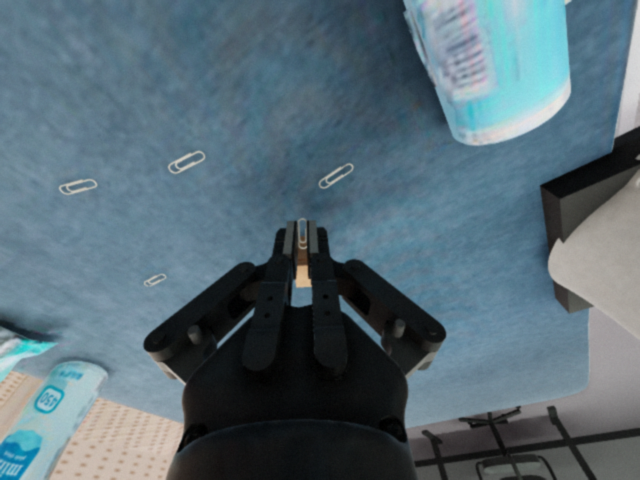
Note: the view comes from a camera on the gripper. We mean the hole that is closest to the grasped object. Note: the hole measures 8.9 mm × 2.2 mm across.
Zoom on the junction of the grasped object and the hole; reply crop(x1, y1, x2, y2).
crop(250, 200, 350, 300)
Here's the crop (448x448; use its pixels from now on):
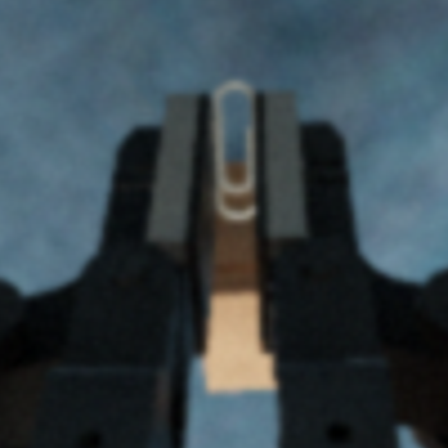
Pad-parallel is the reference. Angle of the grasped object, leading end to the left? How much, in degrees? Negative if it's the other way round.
0
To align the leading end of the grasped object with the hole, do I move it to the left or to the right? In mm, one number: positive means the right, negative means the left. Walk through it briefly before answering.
Leading end at [239, 218], hole at [243, 268]
Gap along the axis ≈ 9.6 mm
Pushed straight in, it lands at [242, 259]
Its miss has a component of 0.5 px to the left
Scale that way ≈ 5.73 px/mm
Offset = 0.5 / 5.73 = 0.1 mm
Final answer: 0.1
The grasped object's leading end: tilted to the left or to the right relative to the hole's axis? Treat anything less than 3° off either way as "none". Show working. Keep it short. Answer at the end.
Leading end at [239, 218]
20 mm back along its center line: [234, 126]
If it were straight, that would be at [232, 124]
The difference has a component of 1.4 px to the right
At about 6.3 px/mm, that's 1.4 / 6.3 = 0.2 mm
Its back end leans asin(0.2 / 20) = 1° that way, so its leading end points to the left
Final answer: none
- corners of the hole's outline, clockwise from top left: [218, 264], [268, 263], [268, 272], [217, 273]
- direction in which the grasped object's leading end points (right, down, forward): [0.00, 0.75, 0.66]
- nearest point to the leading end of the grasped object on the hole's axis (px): [240, 227]
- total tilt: 2°
